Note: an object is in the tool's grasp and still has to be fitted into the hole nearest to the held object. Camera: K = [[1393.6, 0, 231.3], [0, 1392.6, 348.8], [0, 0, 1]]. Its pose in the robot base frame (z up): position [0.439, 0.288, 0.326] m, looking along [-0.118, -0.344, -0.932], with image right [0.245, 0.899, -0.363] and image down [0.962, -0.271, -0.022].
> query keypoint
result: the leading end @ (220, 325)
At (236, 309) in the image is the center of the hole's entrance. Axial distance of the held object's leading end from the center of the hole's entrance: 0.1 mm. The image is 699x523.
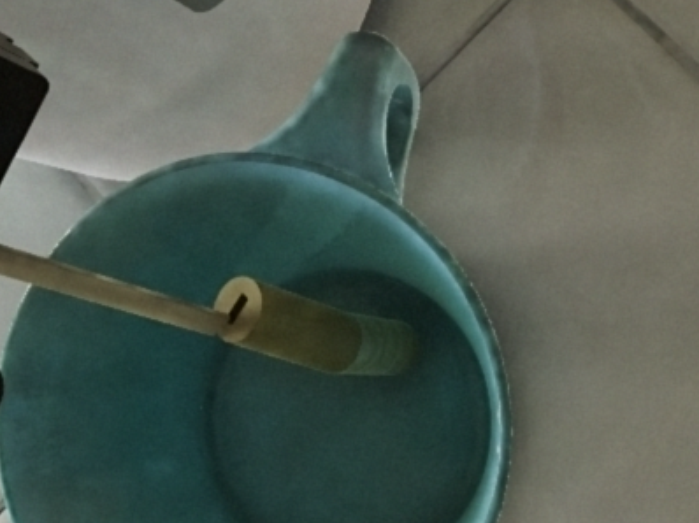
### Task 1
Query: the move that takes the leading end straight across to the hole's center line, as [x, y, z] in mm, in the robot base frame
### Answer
[-1.7, 4.0, 0.9]

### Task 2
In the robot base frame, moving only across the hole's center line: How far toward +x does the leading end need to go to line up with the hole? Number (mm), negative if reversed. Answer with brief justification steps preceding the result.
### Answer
Move toward the bottom of the picture ≈ -3.5 mm, along [0.84, -0.54, 0.07]
Move away from the viewer ≈ -2.7 mm, along [-0.47, -0.77, -0.43]
x: -3.5 × 0.84 + -2.7 × -0.47 = -1.7 mm
Answer: -1.7

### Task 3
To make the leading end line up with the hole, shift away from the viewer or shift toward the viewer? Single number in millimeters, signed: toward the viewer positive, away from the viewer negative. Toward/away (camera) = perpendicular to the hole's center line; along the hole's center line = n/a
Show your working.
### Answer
Leading end at (220, 325), hole at (236, 309)
Gap along the axis ≈ 0.1 mm
Pushed straight in, it lands at (220, 325)
Its miss has a component of 10.6 px away from the viewer
Scale that way ≈ 3.95 px/mm
Offset = 10.6 / 3.95 = 2.7 mm
Answer: 2.7

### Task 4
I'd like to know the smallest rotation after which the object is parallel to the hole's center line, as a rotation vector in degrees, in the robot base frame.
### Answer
[2, -2, 0]

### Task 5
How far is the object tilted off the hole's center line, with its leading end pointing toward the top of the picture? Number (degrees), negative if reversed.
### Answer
1

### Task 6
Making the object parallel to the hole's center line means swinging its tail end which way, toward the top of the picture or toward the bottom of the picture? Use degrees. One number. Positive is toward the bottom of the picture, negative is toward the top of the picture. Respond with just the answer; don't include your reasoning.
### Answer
-1

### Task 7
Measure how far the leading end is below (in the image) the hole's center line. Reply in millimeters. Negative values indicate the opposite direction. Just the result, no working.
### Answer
3.5

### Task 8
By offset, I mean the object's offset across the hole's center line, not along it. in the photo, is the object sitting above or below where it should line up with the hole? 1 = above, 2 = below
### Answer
2

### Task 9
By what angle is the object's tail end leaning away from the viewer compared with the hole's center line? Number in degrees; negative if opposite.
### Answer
-2

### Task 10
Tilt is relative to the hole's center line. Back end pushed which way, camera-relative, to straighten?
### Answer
Away from the camera.

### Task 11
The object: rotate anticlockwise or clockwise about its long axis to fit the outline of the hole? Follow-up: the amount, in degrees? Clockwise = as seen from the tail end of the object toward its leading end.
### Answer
15° anticlockwise

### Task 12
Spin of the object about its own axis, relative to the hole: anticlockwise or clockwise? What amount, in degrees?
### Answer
15° clockwise

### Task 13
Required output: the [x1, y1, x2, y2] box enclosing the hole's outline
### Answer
[224, 292, 248, 326]

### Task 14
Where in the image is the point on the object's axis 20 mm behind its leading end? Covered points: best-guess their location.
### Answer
(137, 300)

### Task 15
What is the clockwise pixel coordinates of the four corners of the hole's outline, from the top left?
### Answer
(242, 292), (248, 298), (231, 326), (224, 319)

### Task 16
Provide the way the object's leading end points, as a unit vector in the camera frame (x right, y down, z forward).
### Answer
[0.67, 0.19, 0.72]

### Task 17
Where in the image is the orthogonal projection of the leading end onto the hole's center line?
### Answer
(236, 309)

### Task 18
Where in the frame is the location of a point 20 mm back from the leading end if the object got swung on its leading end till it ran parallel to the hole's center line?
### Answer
(135, 297)
